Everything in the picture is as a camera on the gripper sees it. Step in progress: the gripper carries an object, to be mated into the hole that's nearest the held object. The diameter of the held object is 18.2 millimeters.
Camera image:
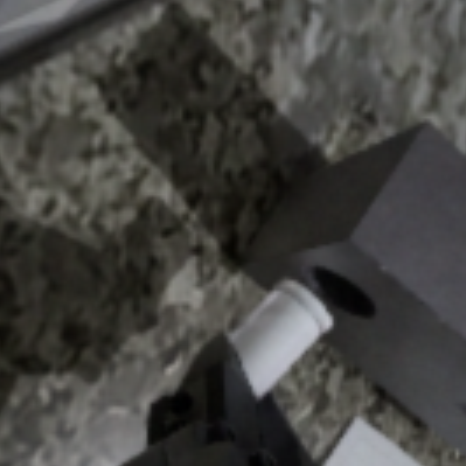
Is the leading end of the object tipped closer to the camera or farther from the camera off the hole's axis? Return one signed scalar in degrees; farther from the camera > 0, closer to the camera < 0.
-3
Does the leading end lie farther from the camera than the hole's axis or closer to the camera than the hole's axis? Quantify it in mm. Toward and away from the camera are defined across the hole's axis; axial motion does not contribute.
Can't tell exactly from this view: probably between 5.0 mm closer and 7.0 mm farther. I'd look again from closer, or from another side.
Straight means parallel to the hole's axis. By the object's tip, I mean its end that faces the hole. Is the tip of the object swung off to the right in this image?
Yes.
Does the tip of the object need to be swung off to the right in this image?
No.
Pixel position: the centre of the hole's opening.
(338, 291)
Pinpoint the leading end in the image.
(307, 301)
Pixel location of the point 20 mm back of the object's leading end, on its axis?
(256, 354)
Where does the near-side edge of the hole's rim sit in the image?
(347, 279)
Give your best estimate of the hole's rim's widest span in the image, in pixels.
86 px
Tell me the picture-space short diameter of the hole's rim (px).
29 px
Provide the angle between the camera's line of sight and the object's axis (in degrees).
75°
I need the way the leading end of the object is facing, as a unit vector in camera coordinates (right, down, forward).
[0.69, -0.70, 0.20]
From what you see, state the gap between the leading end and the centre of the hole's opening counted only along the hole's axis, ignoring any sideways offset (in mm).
6.6 mm
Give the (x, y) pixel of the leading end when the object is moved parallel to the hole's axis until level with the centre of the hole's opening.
(320, 281)
